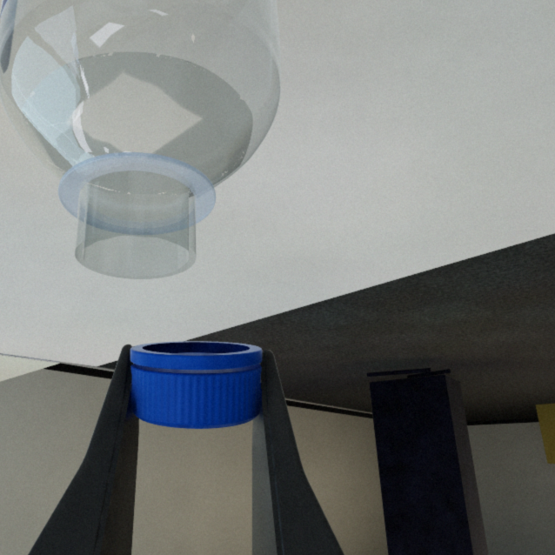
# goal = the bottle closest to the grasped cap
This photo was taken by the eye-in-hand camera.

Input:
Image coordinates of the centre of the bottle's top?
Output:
[135, 258]

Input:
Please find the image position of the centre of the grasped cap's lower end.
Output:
[195, 347]

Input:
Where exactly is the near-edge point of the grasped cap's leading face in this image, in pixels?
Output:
[200, 355]

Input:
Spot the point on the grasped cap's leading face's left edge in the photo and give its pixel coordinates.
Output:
[130, 347]

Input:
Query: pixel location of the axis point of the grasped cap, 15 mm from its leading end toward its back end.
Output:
[195, 412]

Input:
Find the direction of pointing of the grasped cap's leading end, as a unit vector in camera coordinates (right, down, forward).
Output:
[0.00, -1.00, -0.02]

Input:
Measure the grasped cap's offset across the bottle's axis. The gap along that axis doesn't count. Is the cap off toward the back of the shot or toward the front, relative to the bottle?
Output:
Toward the back

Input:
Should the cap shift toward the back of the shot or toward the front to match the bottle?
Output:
Toward the front

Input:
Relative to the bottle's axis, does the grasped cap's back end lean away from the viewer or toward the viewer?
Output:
Away

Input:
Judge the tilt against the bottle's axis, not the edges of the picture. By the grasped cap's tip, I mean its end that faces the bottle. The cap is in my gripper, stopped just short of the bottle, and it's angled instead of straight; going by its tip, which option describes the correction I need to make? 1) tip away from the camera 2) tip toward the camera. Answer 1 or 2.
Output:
1

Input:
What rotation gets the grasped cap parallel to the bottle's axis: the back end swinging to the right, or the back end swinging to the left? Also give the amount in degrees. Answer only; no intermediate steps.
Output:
Left, 1°
